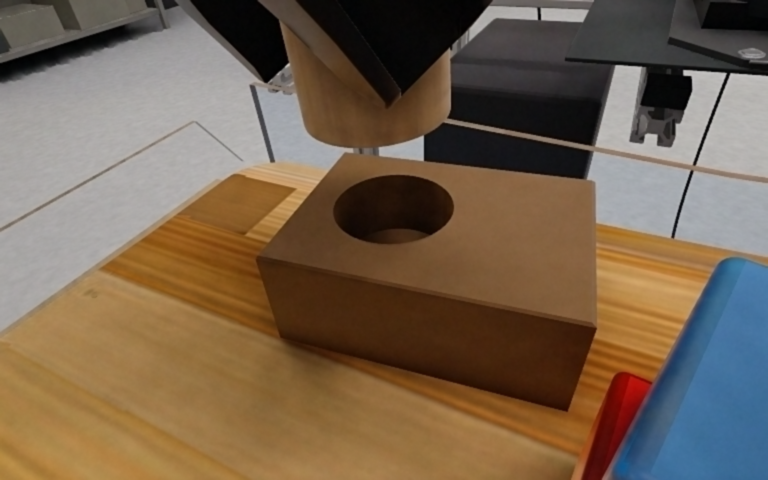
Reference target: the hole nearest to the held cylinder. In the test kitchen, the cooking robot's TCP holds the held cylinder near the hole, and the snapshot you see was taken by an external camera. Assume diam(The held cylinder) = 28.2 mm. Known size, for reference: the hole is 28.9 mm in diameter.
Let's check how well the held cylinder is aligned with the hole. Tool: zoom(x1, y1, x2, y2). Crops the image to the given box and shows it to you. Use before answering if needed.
zoom(180, 50, 520, 390)
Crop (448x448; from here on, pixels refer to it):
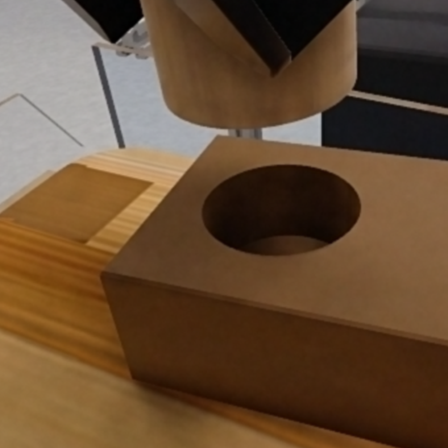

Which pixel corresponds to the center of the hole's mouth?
(280, 205)

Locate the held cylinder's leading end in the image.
(259, 84)

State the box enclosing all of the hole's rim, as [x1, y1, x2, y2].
[201, 164, 361, 255]

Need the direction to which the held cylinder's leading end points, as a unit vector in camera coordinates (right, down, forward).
[0.11, 0.77, 0.63]

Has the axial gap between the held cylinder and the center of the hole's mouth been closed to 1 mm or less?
no

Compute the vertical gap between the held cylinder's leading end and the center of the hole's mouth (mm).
26 mm

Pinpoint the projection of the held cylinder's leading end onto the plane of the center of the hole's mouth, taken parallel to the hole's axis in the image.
(270, 227)

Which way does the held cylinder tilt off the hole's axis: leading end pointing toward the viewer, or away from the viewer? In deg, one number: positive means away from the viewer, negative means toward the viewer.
0.5

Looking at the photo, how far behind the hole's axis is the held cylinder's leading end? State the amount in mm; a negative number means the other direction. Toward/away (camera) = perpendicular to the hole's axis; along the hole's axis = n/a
-6

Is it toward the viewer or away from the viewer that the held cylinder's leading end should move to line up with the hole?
away

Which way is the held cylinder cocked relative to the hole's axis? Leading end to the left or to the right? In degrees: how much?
right, 2.8°

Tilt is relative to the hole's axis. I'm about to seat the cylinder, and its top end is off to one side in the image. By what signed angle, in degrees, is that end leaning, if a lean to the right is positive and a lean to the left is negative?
-2.8°
